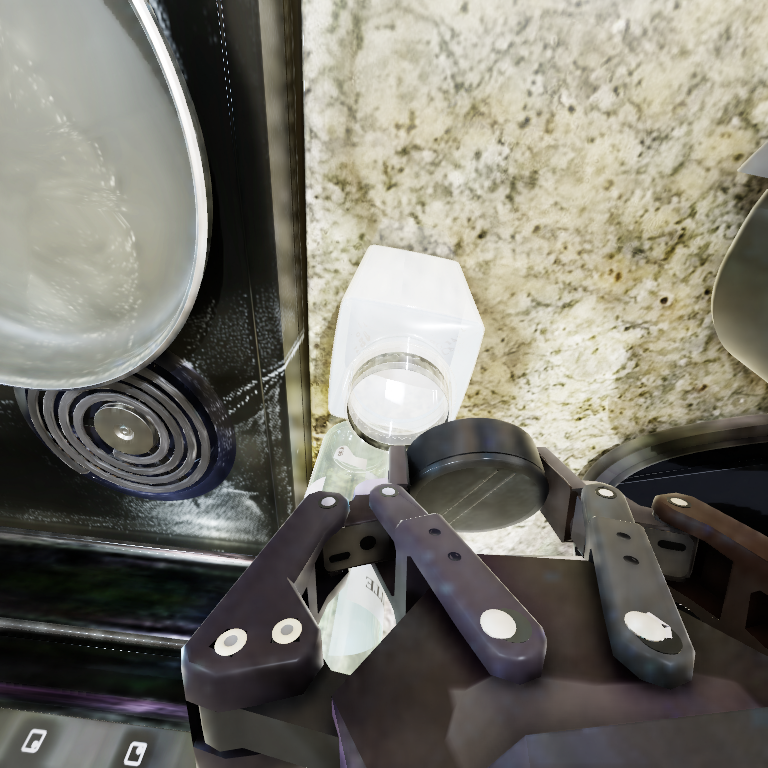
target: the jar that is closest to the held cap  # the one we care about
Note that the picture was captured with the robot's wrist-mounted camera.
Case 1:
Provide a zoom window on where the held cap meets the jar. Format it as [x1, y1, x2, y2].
[260, 190, 680, 610]
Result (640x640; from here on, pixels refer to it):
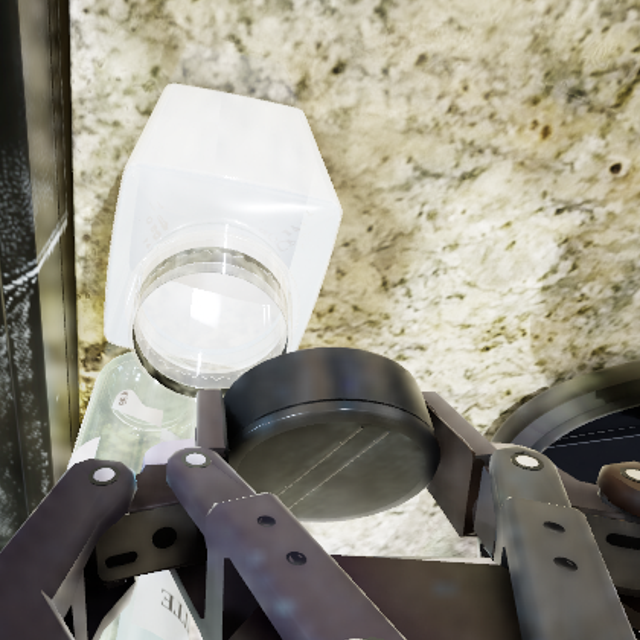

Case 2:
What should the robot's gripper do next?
Swing the held cap's tail end 12° toward the viewer, pivoting on its leading end. Shift the held cap 29.6 mm to the left and 13.9 mm toward the viewer. Then slide it straight on.

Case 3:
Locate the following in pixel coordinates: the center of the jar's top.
(209, 340)

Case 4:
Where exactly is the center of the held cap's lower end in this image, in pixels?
(318, 411)

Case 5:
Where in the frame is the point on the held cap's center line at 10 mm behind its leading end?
(323, 442)

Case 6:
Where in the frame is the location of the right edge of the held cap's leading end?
(420, 405)

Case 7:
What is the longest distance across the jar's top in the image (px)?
166

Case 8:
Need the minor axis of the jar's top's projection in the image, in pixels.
135

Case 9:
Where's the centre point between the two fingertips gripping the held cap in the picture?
(312, 416)

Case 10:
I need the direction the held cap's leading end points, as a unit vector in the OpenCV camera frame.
[0.02, -0.69, 0.73]

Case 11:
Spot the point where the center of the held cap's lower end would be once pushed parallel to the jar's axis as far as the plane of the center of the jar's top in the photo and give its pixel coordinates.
(311, 373)

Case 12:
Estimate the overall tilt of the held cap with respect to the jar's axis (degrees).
12
